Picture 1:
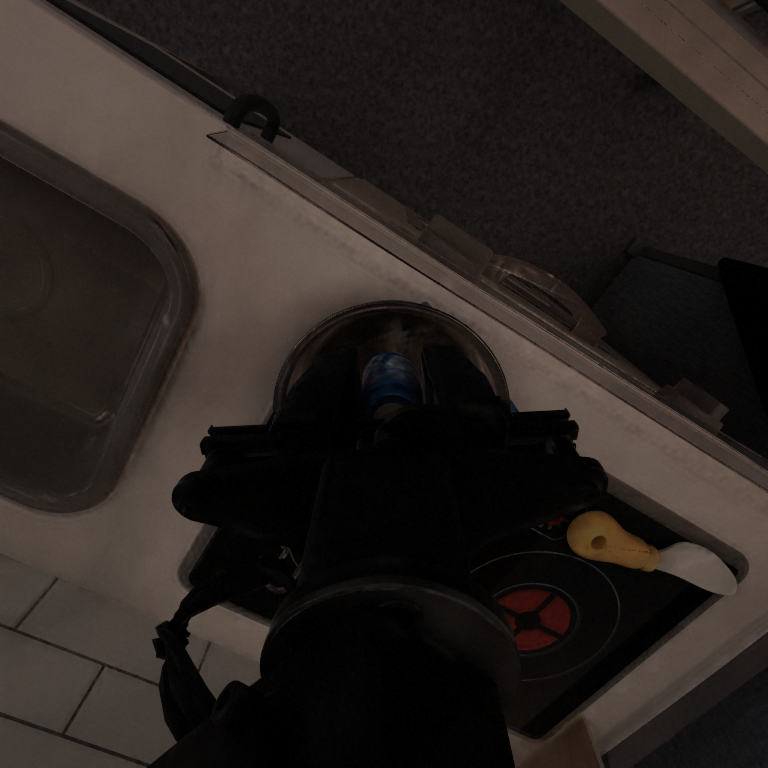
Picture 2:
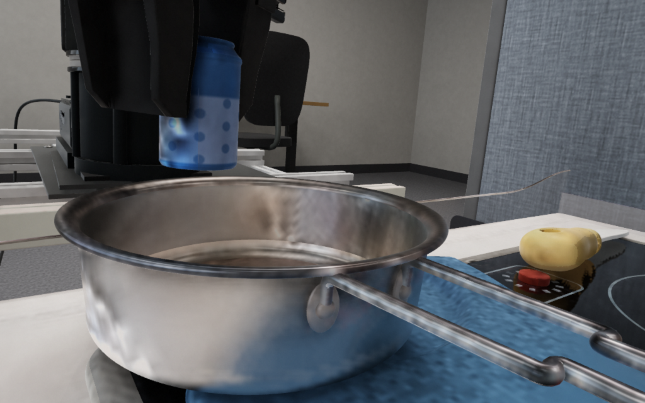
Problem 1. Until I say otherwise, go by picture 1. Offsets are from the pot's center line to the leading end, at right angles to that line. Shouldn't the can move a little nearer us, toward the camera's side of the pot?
No
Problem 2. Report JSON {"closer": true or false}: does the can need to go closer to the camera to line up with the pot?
{"closer": false}
